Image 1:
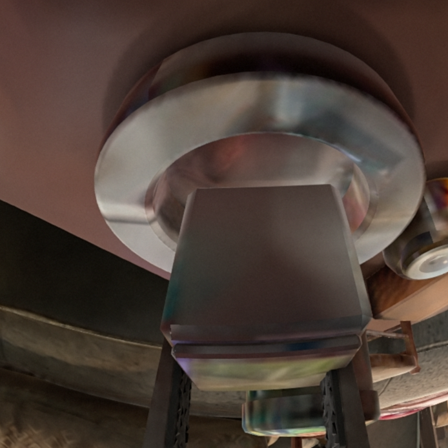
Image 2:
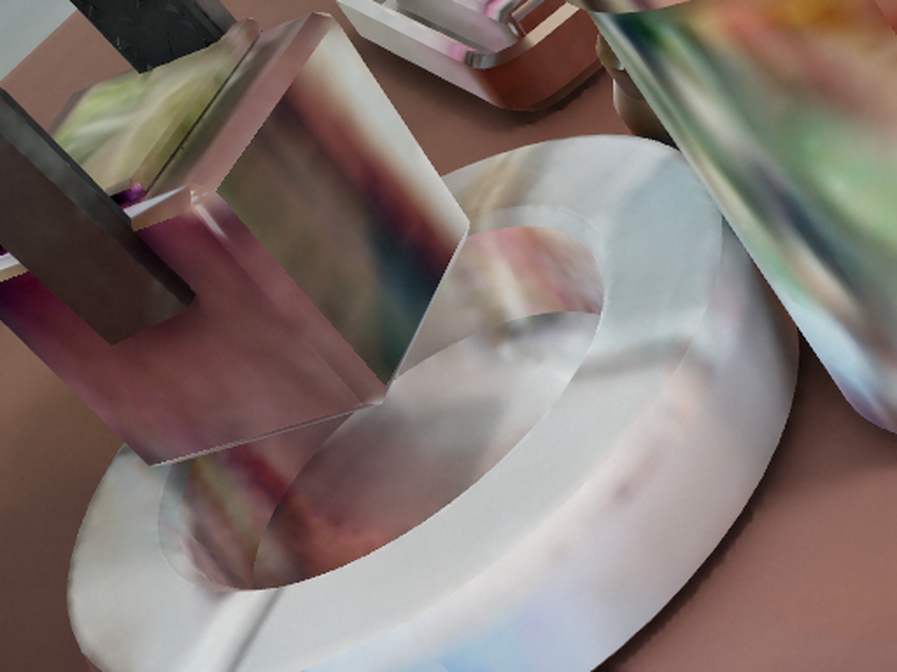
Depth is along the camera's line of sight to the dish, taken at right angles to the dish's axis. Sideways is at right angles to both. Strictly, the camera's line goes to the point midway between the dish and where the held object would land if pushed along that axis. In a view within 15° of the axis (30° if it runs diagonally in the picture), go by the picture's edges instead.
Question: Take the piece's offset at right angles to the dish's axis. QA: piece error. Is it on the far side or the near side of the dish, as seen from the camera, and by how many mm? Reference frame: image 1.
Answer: Near side, 8 mm

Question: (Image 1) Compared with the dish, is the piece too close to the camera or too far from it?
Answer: Too close

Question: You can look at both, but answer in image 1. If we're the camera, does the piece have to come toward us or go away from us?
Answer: away from us

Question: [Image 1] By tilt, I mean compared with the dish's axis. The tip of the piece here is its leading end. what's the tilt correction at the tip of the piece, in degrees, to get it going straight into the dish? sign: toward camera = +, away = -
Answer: +1.6°
